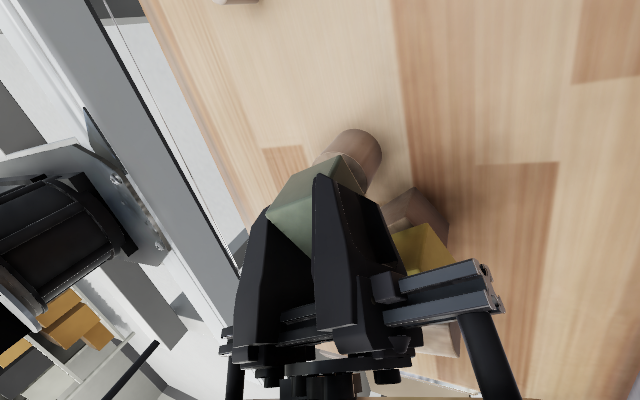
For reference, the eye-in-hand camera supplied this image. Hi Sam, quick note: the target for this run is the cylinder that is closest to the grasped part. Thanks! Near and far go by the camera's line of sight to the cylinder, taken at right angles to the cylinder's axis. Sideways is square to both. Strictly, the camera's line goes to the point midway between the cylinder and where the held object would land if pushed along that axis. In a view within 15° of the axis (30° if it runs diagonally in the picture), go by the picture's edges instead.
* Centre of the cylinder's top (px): (337, 180)
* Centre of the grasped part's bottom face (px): (330, 190)
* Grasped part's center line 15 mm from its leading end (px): (321, 212)
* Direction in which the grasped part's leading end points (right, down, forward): [0.27, -0.60, 0.76]
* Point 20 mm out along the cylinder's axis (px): (320, 204)
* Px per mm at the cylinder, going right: 2.2
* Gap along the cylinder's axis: 9 mm
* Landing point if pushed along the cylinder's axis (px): (337, 180)
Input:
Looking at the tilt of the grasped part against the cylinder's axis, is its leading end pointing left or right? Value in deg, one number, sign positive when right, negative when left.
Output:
-8
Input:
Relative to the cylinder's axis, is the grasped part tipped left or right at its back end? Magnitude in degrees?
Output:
Right, 8°
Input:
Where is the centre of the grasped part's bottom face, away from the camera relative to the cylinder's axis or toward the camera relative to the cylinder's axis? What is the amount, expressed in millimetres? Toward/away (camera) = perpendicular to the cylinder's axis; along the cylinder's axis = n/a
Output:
0 mm
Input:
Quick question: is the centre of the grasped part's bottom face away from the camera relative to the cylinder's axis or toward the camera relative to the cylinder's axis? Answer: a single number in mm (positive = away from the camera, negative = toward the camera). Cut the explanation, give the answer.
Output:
0
